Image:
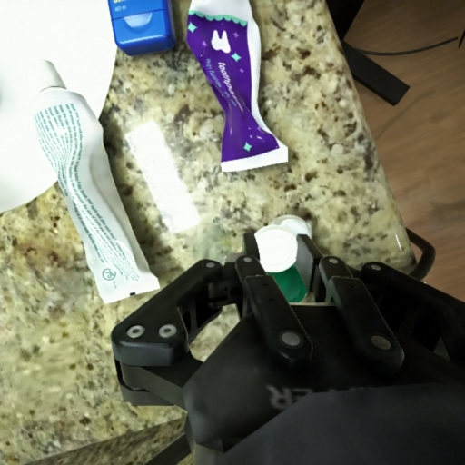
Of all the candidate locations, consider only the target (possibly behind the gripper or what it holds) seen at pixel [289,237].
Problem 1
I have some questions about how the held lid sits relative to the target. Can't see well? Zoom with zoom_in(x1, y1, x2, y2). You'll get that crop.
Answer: zoom_in(210, 190, 330, 310)
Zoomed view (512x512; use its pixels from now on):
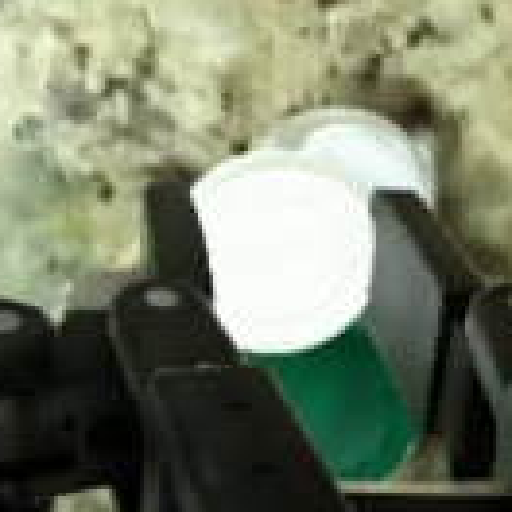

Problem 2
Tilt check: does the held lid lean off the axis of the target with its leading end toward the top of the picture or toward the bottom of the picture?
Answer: Up

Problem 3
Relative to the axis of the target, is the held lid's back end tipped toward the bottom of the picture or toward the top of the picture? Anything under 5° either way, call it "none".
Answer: Down

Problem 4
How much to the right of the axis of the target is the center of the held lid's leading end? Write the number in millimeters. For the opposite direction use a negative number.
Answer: -12

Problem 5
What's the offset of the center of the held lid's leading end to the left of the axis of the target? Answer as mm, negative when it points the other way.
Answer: 12

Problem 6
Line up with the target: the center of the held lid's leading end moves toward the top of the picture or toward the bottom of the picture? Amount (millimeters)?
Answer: Up, 5 mm

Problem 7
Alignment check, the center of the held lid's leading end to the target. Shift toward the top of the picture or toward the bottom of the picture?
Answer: Up
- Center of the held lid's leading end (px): (271, 244)
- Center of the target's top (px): (341, 204)
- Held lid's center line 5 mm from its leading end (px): (276, 257)
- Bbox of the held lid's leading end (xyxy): [172, 149, 371, 332]
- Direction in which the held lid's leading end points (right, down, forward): [0.00, -0.36, 0.93]

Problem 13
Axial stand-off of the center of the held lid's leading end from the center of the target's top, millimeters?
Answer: Can't tell exactly when looking along the axis: about 0 to 16 mm. A side view would help.
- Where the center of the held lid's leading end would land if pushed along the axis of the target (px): (268, 230)
